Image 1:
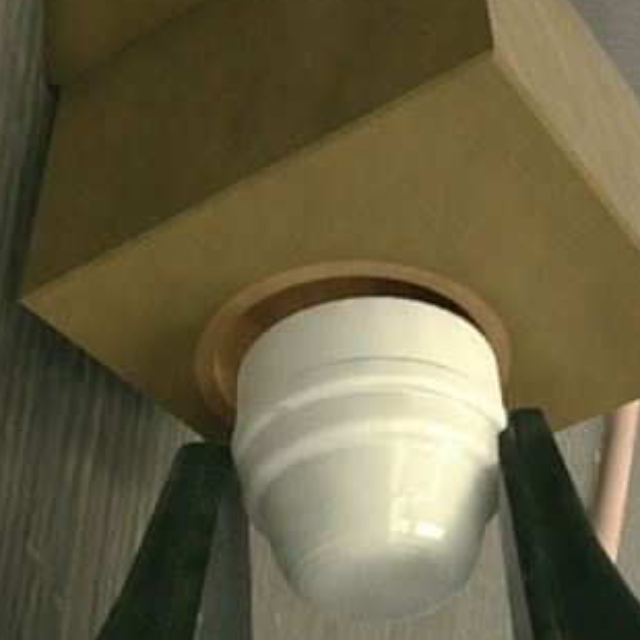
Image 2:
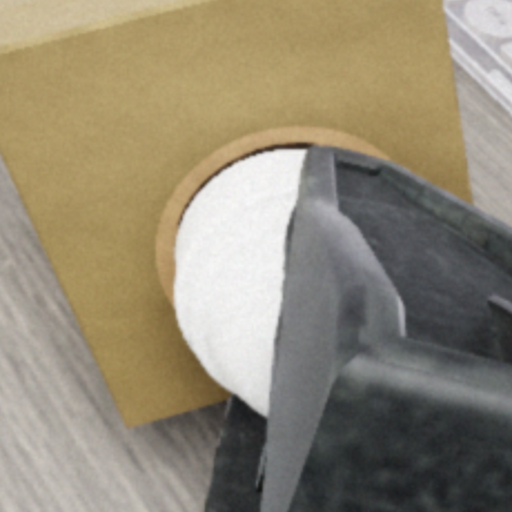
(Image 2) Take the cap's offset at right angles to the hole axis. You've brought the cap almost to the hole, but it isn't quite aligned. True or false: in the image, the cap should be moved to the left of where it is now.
False
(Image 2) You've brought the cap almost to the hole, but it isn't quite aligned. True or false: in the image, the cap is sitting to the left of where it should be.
True
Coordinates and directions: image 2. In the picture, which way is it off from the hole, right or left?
left
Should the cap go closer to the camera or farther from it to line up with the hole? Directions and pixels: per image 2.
Farther
